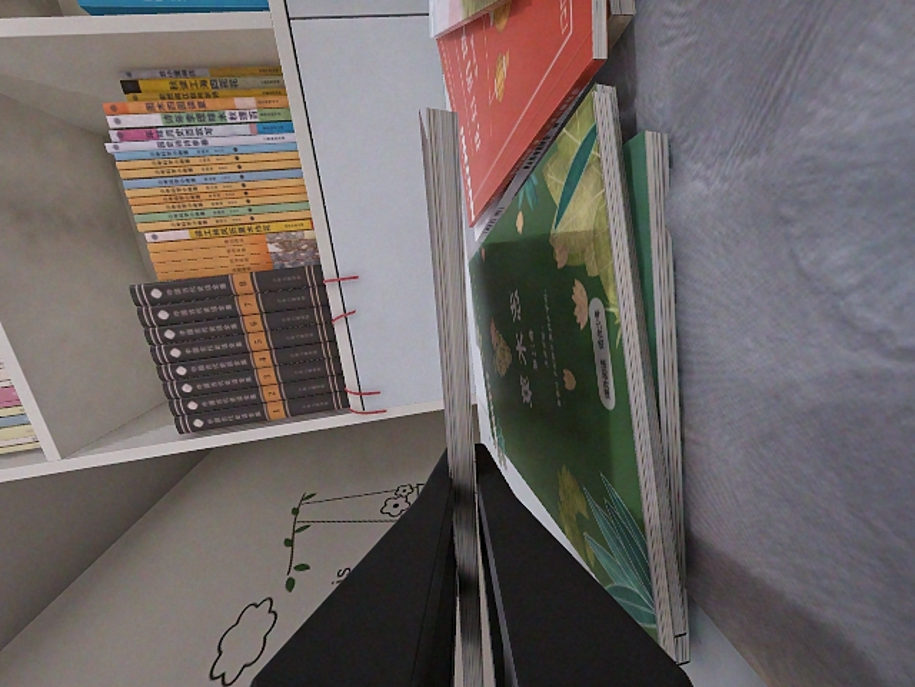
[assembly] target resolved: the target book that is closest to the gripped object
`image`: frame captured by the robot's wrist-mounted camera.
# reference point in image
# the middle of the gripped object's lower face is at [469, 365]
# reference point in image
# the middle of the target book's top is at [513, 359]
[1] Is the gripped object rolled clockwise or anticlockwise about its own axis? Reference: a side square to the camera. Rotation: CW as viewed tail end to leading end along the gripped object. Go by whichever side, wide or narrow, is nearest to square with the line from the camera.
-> Clockwise
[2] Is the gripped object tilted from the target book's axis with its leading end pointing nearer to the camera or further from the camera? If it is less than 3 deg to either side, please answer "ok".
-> Nearer
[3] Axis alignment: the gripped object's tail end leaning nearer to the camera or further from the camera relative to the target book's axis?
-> Further
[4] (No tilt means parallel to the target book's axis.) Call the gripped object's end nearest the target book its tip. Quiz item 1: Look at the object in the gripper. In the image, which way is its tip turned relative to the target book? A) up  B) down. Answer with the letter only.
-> B
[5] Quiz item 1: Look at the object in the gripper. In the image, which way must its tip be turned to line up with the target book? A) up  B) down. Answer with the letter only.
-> A
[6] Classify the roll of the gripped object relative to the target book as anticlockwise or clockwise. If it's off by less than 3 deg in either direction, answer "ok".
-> Clockwise
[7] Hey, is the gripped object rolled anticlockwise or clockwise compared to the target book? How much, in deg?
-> 8 deg clockwise
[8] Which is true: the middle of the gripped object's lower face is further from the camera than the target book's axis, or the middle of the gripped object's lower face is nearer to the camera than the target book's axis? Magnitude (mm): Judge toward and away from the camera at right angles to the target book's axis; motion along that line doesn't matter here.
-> Can't tell exactly from this view: probably between 16.0 mm nearer and 2.0 mm nearer. I'd look again from closer, or from another side.
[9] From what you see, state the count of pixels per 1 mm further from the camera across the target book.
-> 0.4
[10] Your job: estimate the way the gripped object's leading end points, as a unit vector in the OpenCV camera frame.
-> [1.00, -0.05, -0.03]
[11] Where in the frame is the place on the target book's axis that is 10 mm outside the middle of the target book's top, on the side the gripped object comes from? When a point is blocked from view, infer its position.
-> [498, 362]
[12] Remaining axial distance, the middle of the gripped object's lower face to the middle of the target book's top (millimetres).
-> 29.6 mm
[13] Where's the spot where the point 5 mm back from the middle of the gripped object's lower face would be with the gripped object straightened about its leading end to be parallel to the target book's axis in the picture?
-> [460, 366]
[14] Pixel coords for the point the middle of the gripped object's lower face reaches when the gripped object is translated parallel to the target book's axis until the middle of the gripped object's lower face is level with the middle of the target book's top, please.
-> [517, 358]
